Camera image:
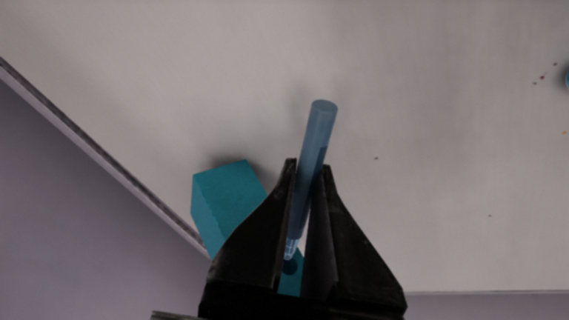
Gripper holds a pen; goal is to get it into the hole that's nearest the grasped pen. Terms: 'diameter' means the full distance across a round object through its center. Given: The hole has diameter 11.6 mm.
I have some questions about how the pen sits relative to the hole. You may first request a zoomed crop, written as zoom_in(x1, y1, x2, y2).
zoom_in(250, 210, 350, 310)
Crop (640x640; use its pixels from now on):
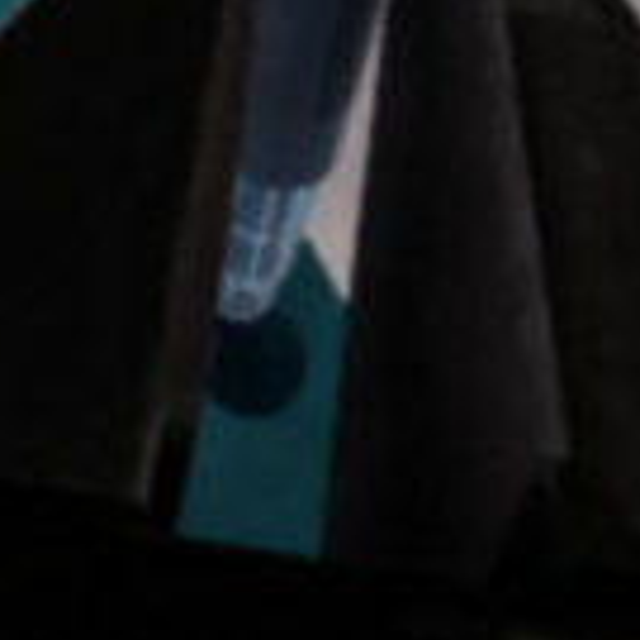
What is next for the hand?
Tilt the pen's rear end 4 deg to the right and 15 deg toward the bottom of the picture, pivoting on its leading end. Move the pen 2.6 mm to the right and 0.9 mm toward the bottom of the picture. Then slide it straight in.
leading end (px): [227, 336]
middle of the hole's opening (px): [249, 356]
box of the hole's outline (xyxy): [189, 297, 308, 417]
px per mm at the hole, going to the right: 10.3
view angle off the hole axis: 26 deg
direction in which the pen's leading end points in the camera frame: [-0.16, 0.80, 0.58]
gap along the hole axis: 2.2 mm
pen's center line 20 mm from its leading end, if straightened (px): [283, 249]
